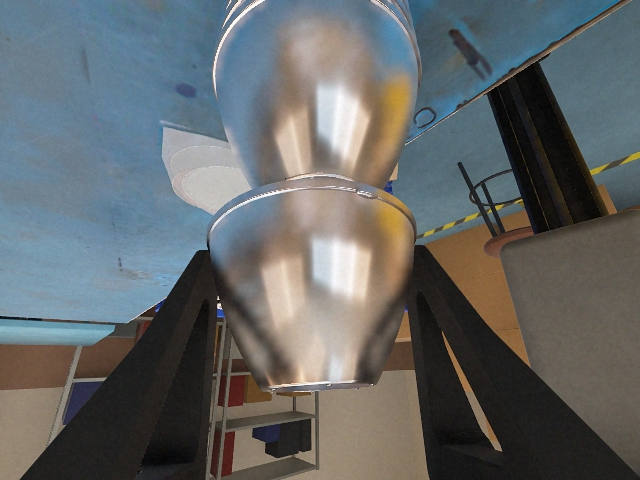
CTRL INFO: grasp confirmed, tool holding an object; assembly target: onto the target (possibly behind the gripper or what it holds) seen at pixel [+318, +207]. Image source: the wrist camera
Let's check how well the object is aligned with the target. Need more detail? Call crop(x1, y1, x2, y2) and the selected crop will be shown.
crop(130, 90, 470, 430)
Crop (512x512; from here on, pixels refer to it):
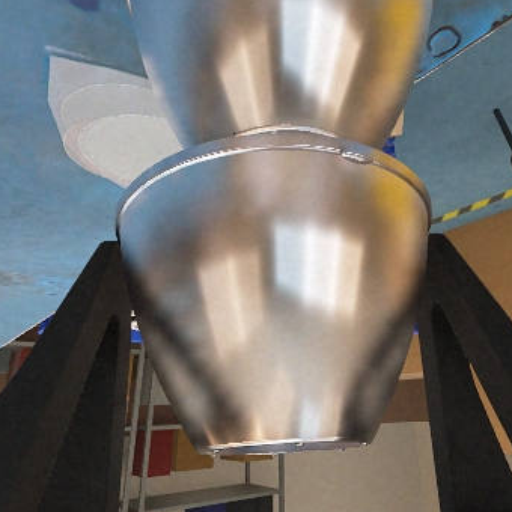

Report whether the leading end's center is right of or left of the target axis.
left

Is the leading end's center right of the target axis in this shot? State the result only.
no

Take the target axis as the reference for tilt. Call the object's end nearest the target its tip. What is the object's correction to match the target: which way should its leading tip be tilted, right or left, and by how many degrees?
Right, 2 degrees

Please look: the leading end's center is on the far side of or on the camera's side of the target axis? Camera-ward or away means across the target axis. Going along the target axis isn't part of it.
far side

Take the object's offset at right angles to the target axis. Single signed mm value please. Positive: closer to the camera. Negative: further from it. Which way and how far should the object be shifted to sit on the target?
20.1

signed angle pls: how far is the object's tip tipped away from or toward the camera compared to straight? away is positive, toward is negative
+7°

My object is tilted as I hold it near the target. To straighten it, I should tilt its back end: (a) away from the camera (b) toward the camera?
a
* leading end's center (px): (275, 236)
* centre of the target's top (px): (284, 176)
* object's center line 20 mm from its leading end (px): (279, 318)
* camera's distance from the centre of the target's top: 8.6 cm
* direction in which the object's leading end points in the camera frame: [-0.05, -0.86, 0.50]
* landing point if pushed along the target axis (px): (275, 218)
